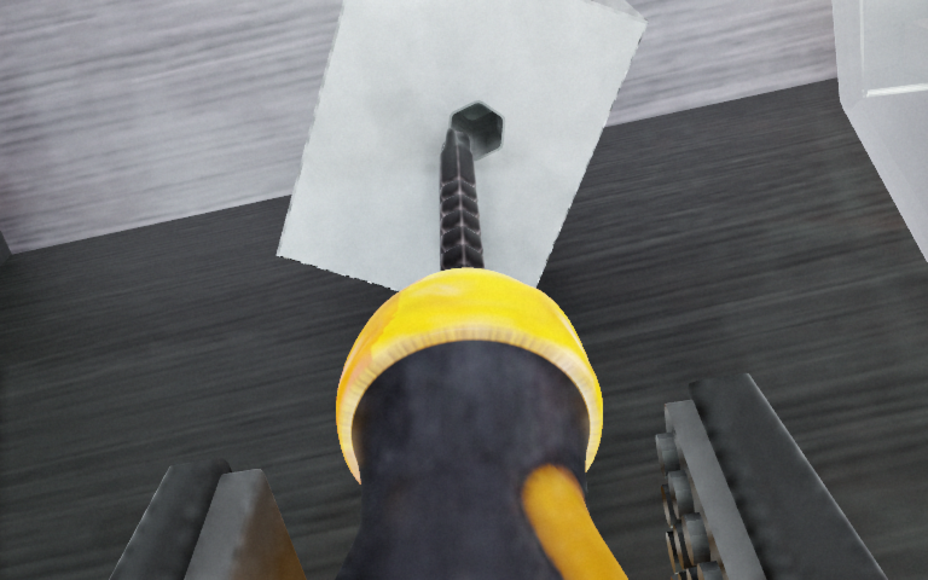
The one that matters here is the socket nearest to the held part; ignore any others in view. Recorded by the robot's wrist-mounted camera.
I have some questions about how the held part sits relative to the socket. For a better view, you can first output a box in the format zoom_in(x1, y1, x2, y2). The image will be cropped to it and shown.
zoom_in(350, 10, 580, 240)
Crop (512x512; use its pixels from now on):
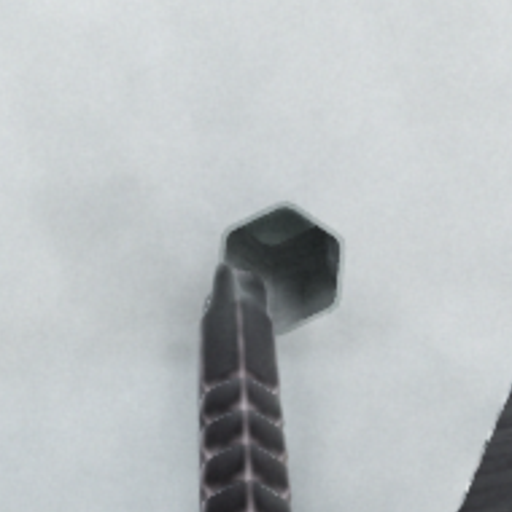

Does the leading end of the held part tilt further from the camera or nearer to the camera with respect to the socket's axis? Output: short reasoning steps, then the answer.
If it were straight, the held part would be seen about 17° from end-on
It's seen about 21° from end-on
Its back end leans 21 - 17 = 4° further from the camera, so its leading end points nearer to the camera
Final answer: Nearer

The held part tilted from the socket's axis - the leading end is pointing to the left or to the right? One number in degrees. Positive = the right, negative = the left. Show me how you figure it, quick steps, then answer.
Leading end at (232, 273)
30 mm back along its center line: (241, 438)
If it were straight, that would be at (232, 409)
The difference has a component of 7.2 px to the right
At about 15.4 px/mm, that's 7.2 / 15.4 = 0.5 mm
Its back end leans asin(0.5 / 30) = 1° that way, so its leading end points to the left
Final answer: -1

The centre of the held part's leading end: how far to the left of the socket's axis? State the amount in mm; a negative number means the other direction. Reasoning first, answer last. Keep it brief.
Leading end at (232, 273), socket at (281, 269)
Gap along the axis ≈ 22.6 mm
Pushed straight in, it lands at (231, 199)
Its miss has a component of 45.9 px to the left
Scale that way ≈ 11.12 px/mm
Offset = 45.9 / 11.12 = 4.1 mm
Final answer: 4.1

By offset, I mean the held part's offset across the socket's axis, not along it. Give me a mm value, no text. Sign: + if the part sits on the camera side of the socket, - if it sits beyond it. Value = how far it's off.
6.7

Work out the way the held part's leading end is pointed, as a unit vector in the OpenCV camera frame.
[-0.03, -0.52, 0.86]

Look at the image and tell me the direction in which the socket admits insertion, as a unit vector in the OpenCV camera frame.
[-0.01, -0.46, 0.89]
